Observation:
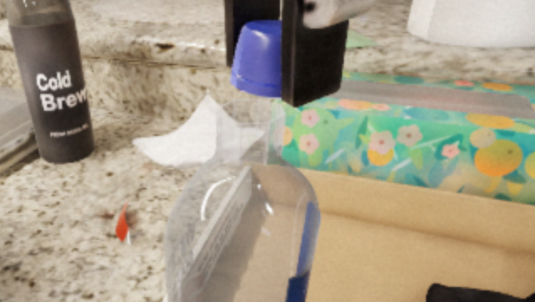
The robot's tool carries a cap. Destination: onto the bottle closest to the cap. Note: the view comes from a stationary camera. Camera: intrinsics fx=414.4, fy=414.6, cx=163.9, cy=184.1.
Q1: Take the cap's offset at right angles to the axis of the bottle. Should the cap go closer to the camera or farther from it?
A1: Closer

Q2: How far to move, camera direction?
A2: 12.7 mm toward the camera.

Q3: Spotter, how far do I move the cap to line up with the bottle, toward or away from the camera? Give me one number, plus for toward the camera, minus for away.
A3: +12.7 mm

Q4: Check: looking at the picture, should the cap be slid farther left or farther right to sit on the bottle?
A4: Farther left

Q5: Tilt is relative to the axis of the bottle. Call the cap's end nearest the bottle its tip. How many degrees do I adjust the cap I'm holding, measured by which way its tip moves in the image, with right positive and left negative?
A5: 5°
